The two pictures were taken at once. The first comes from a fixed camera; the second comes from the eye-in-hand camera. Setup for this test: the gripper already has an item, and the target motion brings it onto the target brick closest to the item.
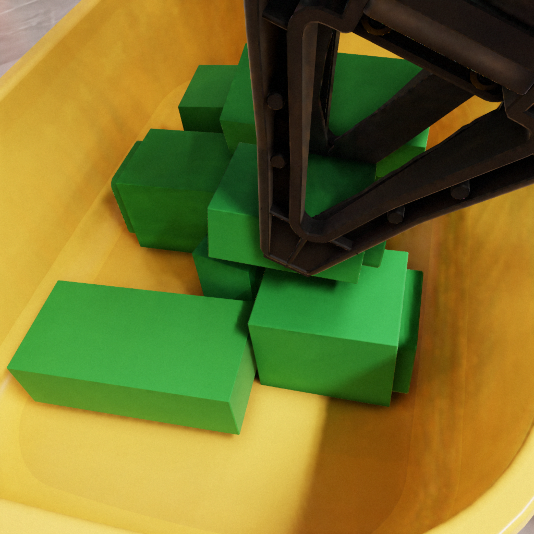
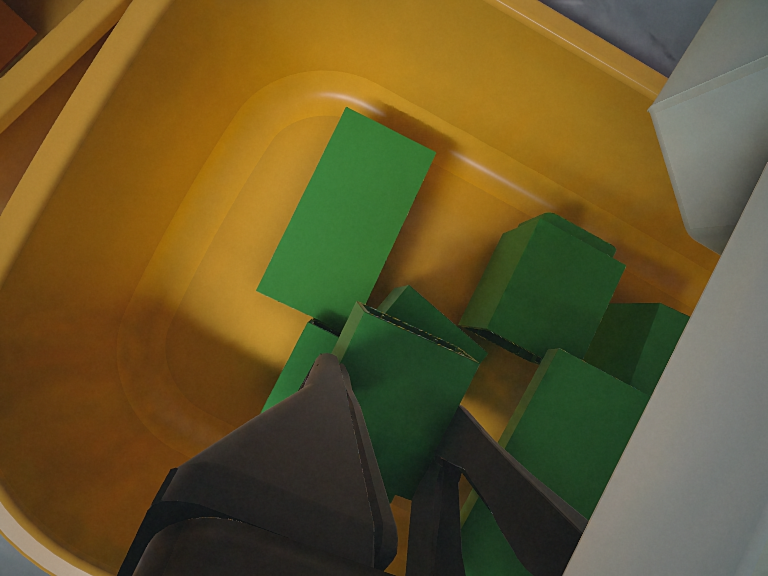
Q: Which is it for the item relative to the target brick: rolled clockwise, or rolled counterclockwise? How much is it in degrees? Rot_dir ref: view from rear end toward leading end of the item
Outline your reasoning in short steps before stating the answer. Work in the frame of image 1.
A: Across its leading end, its midline runs from [224, 220] to [362, 244]
Matched to the target brick, that would run from [224, 219] to [362, 246]
So it's rolled about 2° counterclockwise
Answer: Counterclockwise, 2°
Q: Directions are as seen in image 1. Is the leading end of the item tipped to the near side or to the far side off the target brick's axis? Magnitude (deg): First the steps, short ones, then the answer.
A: If it were straight, the item would be seen about 45° from end-on
It's seen about 51° from end-on
Its rear end leans 51 - 45 = 6° to the far side, so its leading end points to the near side
Answer: Near side, 6°
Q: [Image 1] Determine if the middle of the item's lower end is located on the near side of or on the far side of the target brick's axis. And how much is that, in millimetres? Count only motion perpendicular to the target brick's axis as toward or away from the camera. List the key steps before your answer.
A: Leading end at [292, 232], target brick at [330, 286]
Gap along the axis ≈ 9.2 mm
Pushed straight on, it lands at [294, 255]
Its miss has a component of 32.9 px to the far side
Scale that way ≈ 2.72 px/mm
Offset = 32.9 / 2.72 = 12.1 mm
Answer: Far side, 12.1 mm
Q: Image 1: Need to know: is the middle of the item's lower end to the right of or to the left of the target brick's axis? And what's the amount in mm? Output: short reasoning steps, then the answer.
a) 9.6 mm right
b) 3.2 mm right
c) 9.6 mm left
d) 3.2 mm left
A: Leading end at [292, 232], target brick at [330, 286]
Gap along the axis ≈ 9.2 mm
Pushed straight on, it lands at [294, 255]
Its miss has a component of 34.7 px left
Scale that way ≈ 3.62 px/mm
Offset = 34.7 / 3.62 = 9.6 mm
Answer: c
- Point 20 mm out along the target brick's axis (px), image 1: [329, 234]
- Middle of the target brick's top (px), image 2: [326, 406]
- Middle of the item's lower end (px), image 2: [378, 387]
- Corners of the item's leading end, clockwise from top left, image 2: [356, 300], [459, 347], [398, 469], [294, 430]
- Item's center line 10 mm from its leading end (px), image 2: [385, 401]
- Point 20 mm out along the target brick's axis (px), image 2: [326, 423]
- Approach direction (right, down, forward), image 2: [-0.12, 0.04, 0.99]
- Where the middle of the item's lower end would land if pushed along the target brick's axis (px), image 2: [375, 382]
